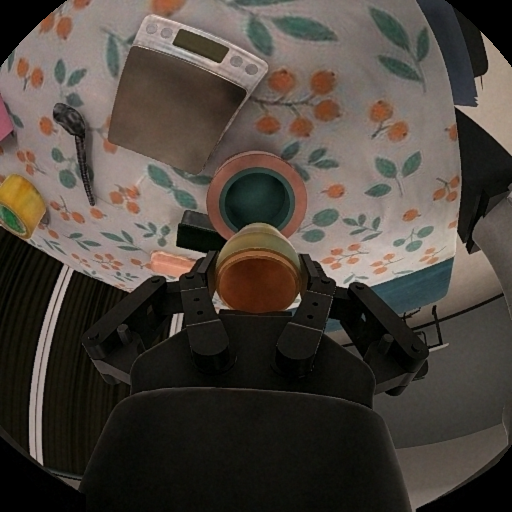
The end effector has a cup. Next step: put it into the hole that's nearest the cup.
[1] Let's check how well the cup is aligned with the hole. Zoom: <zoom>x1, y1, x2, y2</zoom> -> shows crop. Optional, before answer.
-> <zoom>170, 120, 340, 290</zoom>
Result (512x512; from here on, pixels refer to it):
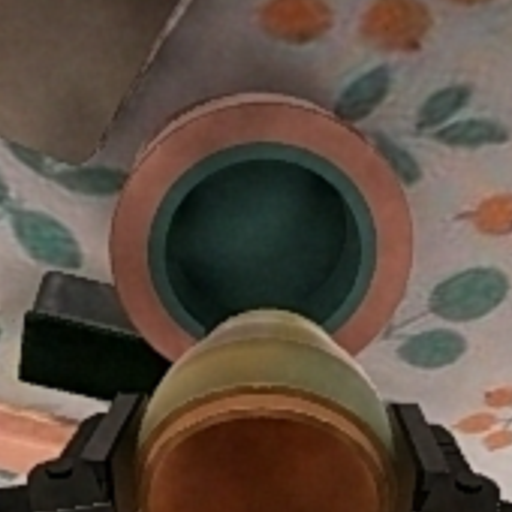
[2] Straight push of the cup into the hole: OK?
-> No. Swing the cup's rear end 5° right, pivoting on its leading end. Move the cup 4 mm right and 24 mm to the near side. Then guide it straight in.
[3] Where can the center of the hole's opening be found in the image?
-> (263, 255)
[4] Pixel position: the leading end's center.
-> (269, 375)
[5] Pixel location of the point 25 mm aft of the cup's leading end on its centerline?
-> (266, 427)
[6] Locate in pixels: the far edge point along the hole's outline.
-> (277, 342)
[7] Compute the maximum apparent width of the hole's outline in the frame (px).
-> 197
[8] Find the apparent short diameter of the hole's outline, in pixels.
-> 184
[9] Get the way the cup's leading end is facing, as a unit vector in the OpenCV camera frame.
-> [0.03, -0.54, 0.84]
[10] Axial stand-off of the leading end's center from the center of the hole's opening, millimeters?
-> Unclear from this far: probably 10 to 30 mm. A closer look would settle it.
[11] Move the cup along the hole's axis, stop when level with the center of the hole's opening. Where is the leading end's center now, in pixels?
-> (262, 331)
